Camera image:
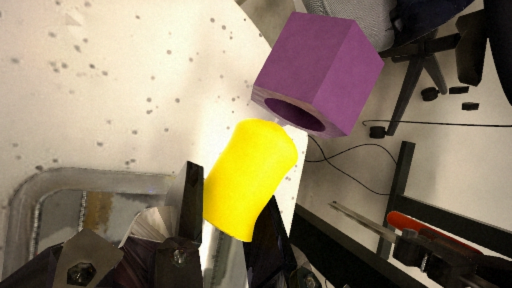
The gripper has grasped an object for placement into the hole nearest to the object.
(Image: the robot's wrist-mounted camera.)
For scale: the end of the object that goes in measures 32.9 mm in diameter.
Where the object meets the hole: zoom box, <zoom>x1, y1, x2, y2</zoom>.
<zoom>190, 30, 430, 270</zoom>
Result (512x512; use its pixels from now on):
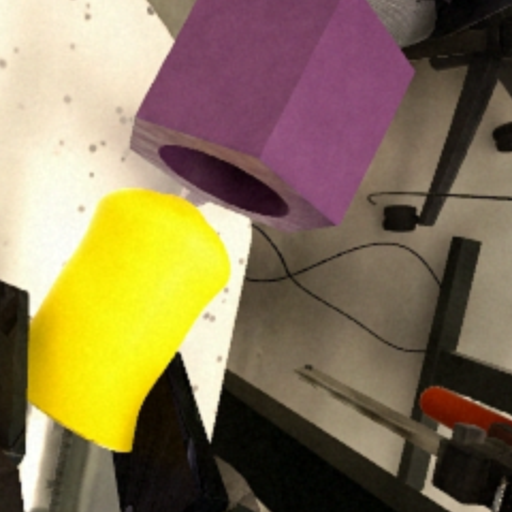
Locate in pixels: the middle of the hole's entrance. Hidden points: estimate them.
(221, 182)
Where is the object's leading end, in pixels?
(185, 205)
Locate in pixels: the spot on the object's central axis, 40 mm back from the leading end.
(85, 362)
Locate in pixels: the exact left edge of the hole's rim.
(158, 151)
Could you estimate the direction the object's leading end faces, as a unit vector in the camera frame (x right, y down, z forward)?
[0.53, -0.82, 0.19]
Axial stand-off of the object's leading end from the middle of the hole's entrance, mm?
10.9 mm
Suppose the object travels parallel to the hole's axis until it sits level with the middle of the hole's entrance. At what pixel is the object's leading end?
(208, 162)
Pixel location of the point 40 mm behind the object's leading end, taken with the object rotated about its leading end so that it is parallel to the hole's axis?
(101, 368)
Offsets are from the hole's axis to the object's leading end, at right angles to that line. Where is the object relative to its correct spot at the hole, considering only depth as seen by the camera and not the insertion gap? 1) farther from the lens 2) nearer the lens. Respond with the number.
2
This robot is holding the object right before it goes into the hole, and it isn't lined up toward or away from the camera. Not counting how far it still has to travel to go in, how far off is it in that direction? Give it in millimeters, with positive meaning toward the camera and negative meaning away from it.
+10.7 mm
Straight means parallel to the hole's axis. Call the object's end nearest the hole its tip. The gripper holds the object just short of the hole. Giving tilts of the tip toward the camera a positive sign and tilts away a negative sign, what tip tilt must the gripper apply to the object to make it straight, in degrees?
+7°
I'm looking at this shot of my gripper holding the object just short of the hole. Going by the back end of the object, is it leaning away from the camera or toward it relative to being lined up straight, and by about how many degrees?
Toward the camera, 7°
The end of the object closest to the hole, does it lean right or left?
It leans right.
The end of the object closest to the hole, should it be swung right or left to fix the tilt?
It should be swung left.
